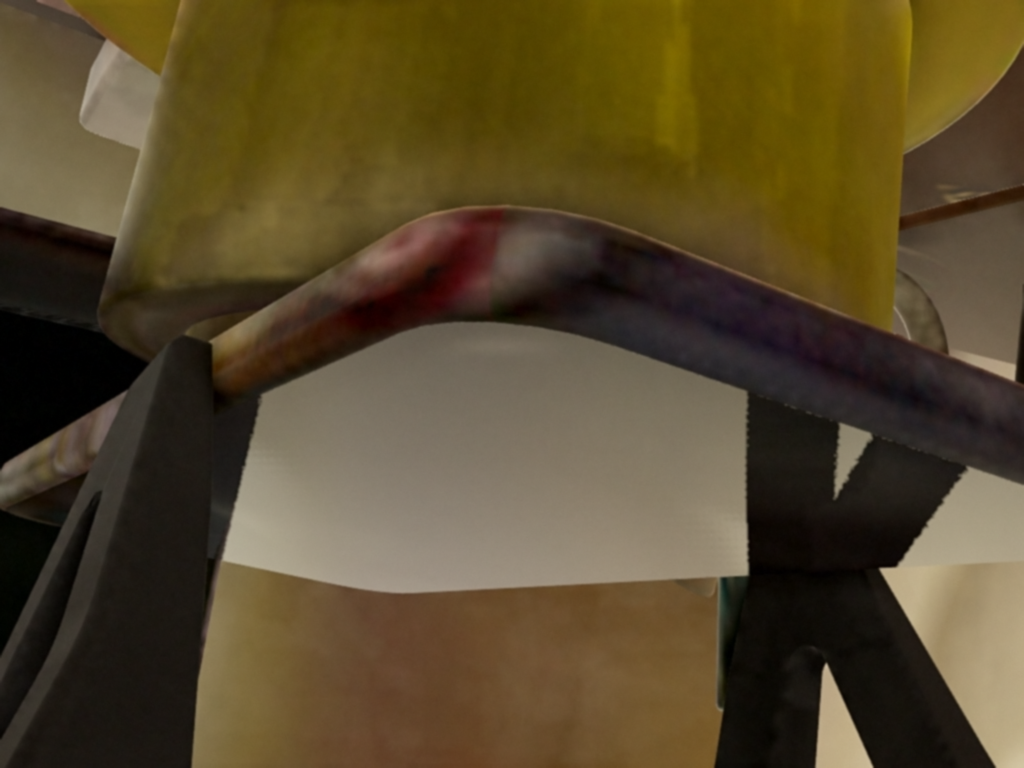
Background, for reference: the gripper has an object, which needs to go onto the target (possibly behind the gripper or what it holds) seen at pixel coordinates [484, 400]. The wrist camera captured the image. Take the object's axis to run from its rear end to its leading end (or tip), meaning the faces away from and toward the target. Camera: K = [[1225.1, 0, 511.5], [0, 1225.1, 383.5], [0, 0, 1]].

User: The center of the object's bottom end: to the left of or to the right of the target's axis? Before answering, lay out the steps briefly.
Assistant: Leading end at (426, 464), target at (484, 400)
Gap along the axis ≈ 8.3 mm
Pushed straight on, it lands at (437, 400)
Its miss has a component of 46.4 px to the left
Scale that way ≈ 7.92 px/mm
Offset = 46.4 / 7.92 = 5.9 mm
Answer: left
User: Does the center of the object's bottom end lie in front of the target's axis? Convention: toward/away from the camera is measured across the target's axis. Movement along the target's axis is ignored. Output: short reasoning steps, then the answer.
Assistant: Leading end at (426, 464), target at (484, 400)
Gap along the axis ≈ 8.3 mm
Pushed straight on, it lands at (437, 400)
Its miss has a component of 8.2 px away from the viewer
Scale that way ≈ 1.43 px/mm
Offset = 8.2 / 1.43 = 5.7 mm
Answer: no
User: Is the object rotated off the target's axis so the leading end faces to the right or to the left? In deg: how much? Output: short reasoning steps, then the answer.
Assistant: Leading end at (426, 464)
10 mm back along its center line: (413, 541)
If it were straight, that would be at (413, 542)
The difference has a component of 0.3 px to the right
At about 8.0 px/mm, that's 0.3 / 8.0 = 0.0 mm
Its rear end leans asin(0.0 / 10) = 0° that way
Answer: 0°
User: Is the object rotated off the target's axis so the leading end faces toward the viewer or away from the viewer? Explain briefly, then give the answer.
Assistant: If it were straight, the object would be seen about 83° from end-on
It's seen about 78° from end-on
Its rear end leans 83 - 78 = 5° toward the viewer, so its leading end points away from the viewer
Answer: away
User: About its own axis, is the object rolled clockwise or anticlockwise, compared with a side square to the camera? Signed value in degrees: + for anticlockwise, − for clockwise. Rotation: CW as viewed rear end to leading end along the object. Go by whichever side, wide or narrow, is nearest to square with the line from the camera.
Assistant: -27
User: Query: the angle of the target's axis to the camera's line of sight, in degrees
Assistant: 79°
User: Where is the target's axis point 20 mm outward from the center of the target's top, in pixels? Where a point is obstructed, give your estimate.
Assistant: (458, 560)
